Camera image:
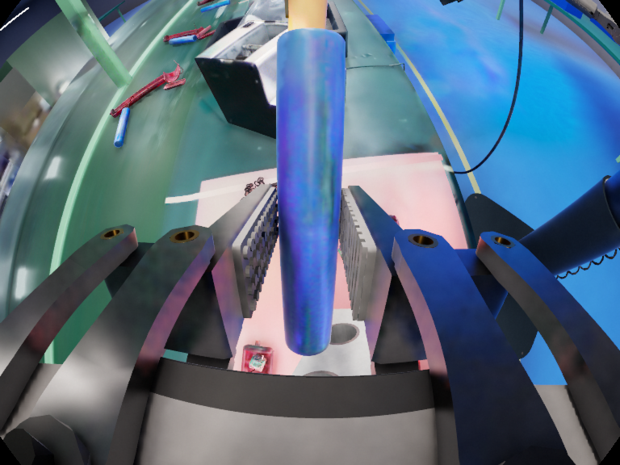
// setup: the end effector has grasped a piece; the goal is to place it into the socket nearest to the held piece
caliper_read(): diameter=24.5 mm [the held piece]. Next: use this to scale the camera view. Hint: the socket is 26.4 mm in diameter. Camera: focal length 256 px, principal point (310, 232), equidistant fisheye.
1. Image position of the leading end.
(307, 341)

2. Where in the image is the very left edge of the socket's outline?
(295, 391)

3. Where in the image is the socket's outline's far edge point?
(314, 373)

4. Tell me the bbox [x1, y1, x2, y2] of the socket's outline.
[295, 373, 339, 403]

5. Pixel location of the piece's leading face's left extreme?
(285, 343)

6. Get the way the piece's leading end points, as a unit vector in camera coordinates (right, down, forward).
[-0.01, 0.92, 0.40]

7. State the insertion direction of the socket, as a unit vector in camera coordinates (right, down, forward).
[0.16, 0.97, 0.18]

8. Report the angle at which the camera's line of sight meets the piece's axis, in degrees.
42°

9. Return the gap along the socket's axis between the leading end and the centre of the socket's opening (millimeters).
33.7 mm

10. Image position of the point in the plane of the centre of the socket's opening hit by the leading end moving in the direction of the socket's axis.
(316, 383)

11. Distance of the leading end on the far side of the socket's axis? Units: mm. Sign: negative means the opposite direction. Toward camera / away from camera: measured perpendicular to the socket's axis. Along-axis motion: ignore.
3.4

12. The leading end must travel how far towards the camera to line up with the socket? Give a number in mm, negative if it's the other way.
3.4

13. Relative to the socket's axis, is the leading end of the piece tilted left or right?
left

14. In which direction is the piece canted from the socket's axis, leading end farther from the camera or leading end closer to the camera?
farther
